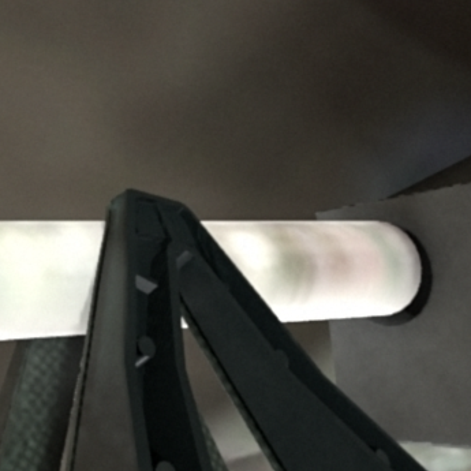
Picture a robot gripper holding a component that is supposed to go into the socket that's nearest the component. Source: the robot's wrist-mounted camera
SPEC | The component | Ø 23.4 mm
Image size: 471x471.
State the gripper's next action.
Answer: Tilt the component's rear end 4 deg away from the viewer, pivoting on its leading end. Move the component 0.0016 m toward the bottom of the picture. Then push it straight in.
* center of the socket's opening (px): [385, 273]
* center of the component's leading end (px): [379, 267]
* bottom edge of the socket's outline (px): [389, 326]
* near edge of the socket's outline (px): [432, 272]
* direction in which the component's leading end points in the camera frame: [0.66, 0.14, 0.74]
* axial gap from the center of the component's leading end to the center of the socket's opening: 0.0025 m
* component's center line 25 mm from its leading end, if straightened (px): [321, 268]
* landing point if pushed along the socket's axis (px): [384, 267]
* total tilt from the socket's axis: 4 deg
